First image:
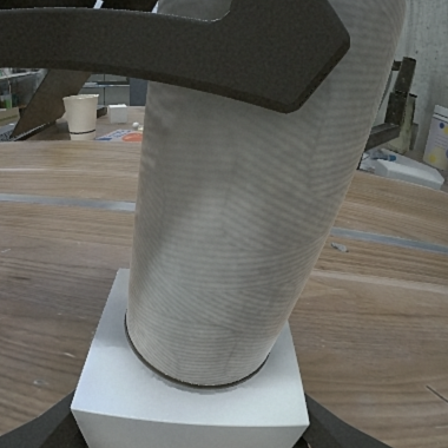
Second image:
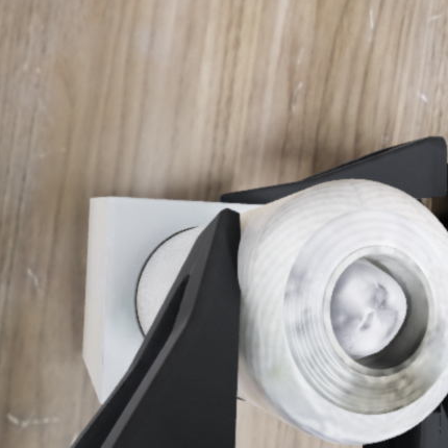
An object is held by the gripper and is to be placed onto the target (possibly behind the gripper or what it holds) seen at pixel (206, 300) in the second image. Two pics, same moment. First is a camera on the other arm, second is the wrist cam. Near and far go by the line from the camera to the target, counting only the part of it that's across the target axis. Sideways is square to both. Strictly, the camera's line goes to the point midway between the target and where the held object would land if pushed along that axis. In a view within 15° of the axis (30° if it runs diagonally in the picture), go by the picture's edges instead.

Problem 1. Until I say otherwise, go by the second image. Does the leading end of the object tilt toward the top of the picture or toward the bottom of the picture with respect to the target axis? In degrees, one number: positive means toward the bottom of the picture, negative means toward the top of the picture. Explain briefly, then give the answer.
Leading end at [207, 299]
50 mm back along its center line: [265, 302]
If it were straight, that would be at [260, 327]
The difference has a component of 23.9 px toward the top of the picture
At about 3.99 px/mm, that's 23.9 / 3.99 = 6.0 mm
Its back end leans asin(6.0 / 50) = 7° that way, so its leading end points toward the bottom of the picture
Answer: 7
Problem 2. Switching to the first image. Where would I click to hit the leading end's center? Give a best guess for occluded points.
[199, 325]
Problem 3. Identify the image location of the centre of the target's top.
[195, 333]
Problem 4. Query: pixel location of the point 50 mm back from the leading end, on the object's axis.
[240, 178]
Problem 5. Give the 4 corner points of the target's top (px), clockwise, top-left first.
[118, 267], [278, 278], [311, 425], [68, 408]
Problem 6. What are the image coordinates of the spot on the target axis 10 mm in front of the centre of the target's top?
[198, 311]
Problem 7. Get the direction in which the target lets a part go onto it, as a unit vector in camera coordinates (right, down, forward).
[-0.03, 0.82, 0.57]
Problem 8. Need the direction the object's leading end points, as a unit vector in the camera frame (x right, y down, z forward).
[-0.15, 0.80, 0.59]
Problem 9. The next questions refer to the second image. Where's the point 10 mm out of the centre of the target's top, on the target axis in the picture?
[214, 305]
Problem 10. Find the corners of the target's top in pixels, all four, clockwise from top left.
[109, 195], [302, 206], [292, 394], [99, 405]
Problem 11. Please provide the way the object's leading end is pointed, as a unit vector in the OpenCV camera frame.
[-0.38, 0.09, 0.92]
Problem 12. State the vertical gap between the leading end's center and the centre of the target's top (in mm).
3.3 mm
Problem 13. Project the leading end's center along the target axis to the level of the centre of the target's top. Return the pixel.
[204, 297]
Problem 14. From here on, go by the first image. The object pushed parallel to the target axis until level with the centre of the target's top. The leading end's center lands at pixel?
[199, 332]
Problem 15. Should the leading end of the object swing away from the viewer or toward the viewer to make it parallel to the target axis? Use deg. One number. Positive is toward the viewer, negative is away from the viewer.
1
